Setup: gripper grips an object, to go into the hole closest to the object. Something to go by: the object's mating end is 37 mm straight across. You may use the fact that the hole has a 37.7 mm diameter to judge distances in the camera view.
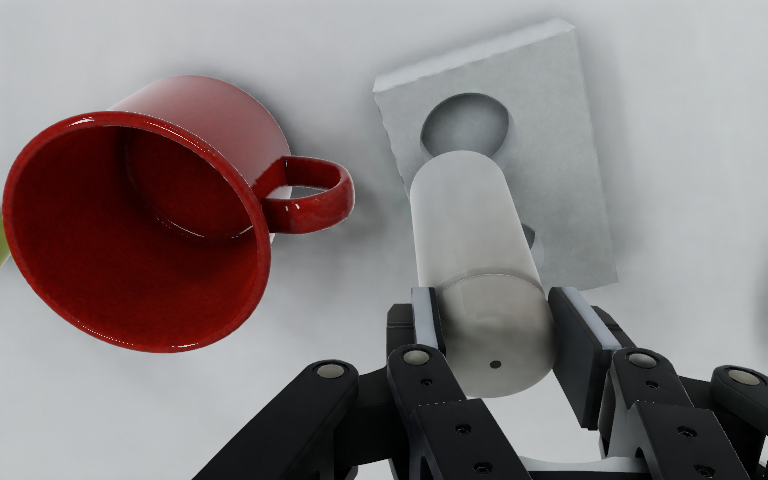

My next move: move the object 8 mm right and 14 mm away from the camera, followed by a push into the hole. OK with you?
No. That move goes the wrong way. Tilt the object's tail end 11 degrees toward the camera, pivoting on its leading end. Shift the object 8 mm right and 14 mm toward the camera. Then guide it straight in.
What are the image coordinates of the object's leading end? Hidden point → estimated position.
(457, 189)
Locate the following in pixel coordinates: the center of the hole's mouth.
(468, 140)
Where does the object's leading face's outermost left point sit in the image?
(412, 200)
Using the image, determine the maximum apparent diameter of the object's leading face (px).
94 px
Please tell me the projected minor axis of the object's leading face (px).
76 px
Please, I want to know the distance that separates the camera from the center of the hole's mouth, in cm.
23.5 cm
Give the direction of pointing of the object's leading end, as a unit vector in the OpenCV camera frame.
[-0.02, -0.62, 0.78]
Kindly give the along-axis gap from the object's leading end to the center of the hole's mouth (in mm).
12 mm
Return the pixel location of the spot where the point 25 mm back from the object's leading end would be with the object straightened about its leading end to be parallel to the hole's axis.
(462, 217)
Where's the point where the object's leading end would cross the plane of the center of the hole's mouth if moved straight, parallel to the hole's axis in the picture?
(455, 178)
